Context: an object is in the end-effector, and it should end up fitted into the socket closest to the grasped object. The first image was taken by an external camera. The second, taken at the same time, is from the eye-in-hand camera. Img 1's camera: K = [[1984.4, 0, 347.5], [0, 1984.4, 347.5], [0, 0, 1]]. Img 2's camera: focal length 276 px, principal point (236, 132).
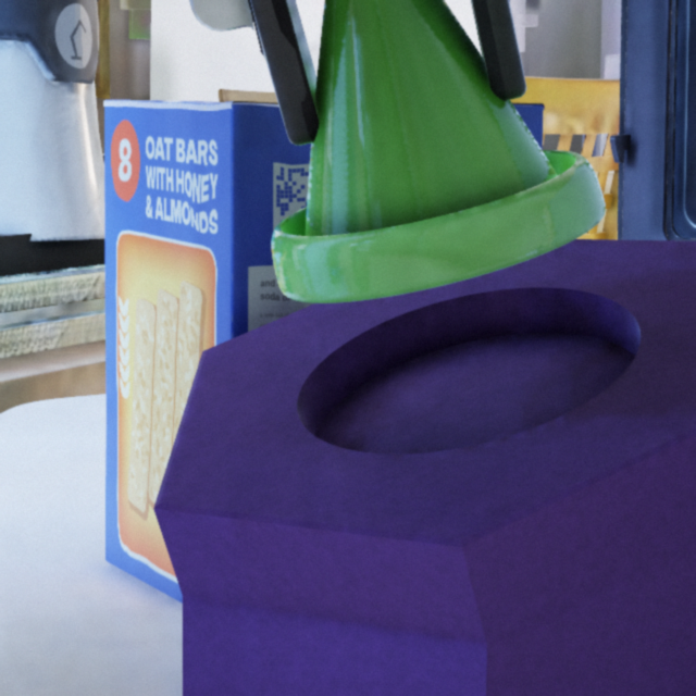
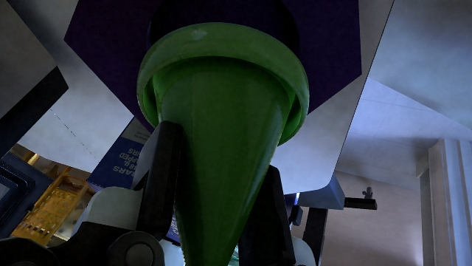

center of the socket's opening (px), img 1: (466, 365)
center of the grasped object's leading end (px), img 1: (443, 252)
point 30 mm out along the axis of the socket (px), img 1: (435, 239)
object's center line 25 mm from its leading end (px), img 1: (414, 137)
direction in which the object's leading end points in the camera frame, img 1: [0.25, 0.94, 0.22]
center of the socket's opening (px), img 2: (224, 59)
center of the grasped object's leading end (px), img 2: (224, 92)
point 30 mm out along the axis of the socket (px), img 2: (225, 98)
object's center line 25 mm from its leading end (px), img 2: (219, 141)
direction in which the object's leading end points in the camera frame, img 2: [0.06, -0.84, 0.55]
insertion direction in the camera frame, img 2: [-0.04, -0.74, 0.67]
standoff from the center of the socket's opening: 27.3 mm
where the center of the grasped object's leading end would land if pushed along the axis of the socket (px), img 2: (223, 56)
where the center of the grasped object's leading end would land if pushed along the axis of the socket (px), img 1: (471, 366)
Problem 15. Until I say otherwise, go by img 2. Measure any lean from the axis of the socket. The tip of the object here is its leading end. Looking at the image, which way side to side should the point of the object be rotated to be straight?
Left
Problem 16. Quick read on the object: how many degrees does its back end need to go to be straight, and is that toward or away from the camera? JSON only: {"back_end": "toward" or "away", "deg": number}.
{"back_end": "toward", "deg": 9}
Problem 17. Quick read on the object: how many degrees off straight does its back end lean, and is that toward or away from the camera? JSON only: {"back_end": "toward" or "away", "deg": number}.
{"back_end": "away", "deg": 9}
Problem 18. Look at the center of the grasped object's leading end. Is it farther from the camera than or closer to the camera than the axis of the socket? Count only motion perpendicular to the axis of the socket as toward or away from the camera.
closer
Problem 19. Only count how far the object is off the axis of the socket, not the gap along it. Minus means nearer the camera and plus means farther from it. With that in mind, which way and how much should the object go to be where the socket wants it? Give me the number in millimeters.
+1.4 mm
